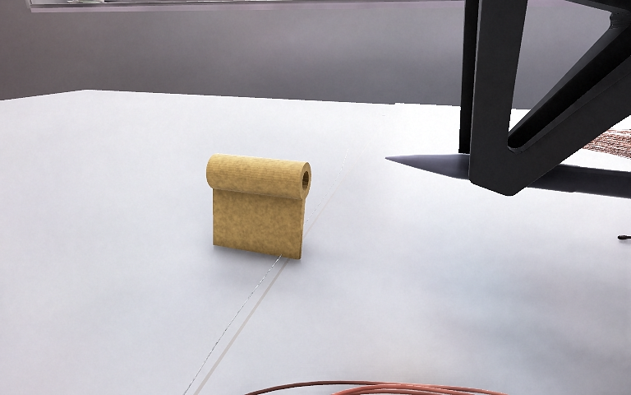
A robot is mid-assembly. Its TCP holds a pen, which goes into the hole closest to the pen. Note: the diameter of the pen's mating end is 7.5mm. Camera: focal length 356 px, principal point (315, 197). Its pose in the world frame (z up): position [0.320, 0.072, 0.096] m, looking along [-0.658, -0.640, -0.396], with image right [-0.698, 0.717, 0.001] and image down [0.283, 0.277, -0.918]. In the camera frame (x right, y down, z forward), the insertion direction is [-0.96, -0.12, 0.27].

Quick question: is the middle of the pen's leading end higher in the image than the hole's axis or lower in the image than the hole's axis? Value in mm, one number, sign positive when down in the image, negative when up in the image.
-12.0
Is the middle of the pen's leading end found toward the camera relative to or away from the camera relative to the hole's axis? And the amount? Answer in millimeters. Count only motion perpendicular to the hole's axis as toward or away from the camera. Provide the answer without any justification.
toward, 4.2 mm
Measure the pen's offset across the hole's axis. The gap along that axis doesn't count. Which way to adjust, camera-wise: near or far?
Far.
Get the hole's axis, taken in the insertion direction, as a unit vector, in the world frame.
[0.46, -0.89, 0.00]
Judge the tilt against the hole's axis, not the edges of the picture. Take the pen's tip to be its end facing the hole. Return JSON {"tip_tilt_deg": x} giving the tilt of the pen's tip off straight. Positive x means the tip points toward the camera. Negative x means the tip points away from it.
{"tip_tilt_deg": -2}
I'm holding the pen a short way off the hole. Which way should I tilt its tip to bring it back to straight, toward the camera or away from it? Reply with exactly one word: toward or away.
toward
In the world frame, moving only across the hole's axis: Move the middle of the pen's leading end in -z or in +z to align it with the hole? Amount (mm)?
-z, 12.7 mm
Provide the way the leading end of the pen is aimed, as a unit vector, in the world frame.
[0.41, -0.91, 0.02]
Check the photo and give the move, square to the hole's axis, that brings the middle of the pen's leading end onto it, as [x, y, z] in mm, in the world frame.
[0.0, 0.0, -12.7]
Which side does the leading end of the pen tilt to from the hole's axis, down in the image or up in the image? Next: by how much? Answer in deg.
up, 2 degrees
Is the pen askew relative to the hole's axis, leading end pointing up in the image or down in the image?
up
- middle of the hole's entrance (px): (305, 181)
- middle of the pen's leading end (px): (385, 157)
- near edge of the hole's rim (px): (302, 181)
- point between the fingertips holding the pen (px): (482, 182)
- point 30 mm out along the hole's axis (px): (379, 189)
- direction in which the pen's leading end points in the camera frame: [-0.94, -0.15, 0.30]
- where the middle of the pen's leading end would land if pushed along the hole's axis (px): (305, 150)
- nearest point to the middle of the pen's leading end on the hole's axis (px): (382, 189)
